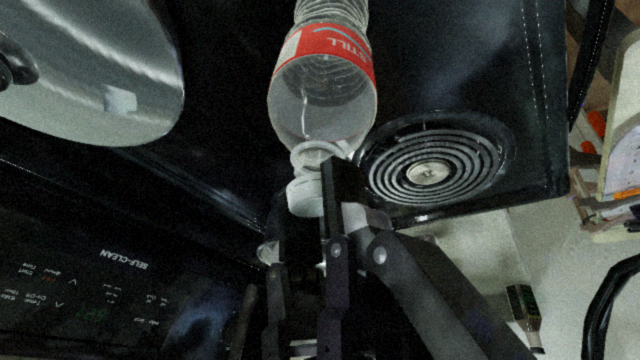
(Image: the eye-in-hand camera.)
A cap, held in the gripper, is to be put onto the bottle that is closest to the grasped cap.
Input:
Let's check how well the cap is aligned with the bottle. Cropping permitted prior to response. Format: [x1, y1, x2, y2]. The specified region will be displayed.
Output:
[260, 140, 360, 240]
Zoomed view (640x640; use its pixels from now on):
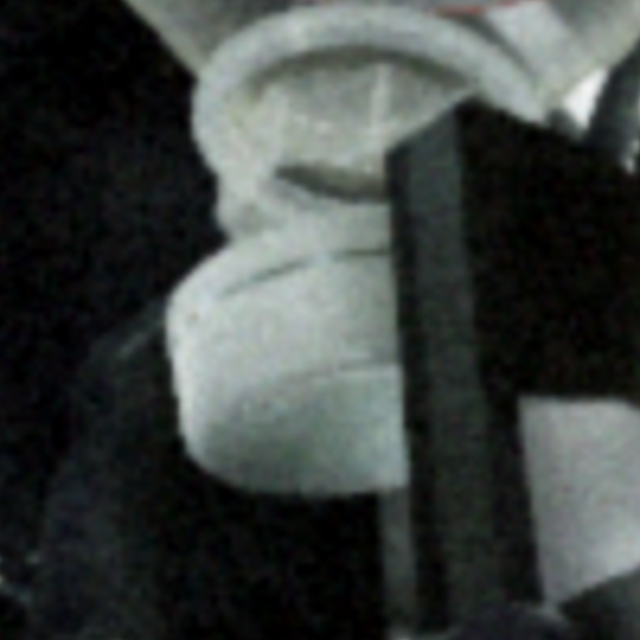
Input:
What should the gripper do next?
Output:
Tilt the cap's tail end 13° left and 7° closer to the camera, pivoting on its leading end. Then guide it straight on.
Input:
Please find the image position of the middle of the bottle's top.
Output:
(363, 235)
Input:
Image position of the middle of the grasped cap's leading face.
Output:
(347, 295)
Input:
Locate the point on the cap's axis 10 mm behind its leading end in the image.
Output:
(363, 415)
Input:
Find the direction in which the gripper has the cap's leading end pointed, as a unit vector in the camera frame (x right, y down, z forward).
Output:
[-0.13, -0.88, 0.45]
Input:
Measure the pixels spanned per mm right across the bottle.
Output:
12.8
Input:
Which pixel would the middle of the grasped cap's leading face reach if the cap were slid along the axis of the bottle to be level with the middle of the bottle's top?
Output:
(353, 240)
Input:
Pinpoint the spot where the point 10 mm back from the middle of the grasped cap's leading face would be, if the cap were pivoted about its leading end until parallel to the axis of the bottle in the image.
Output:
(334, 408)
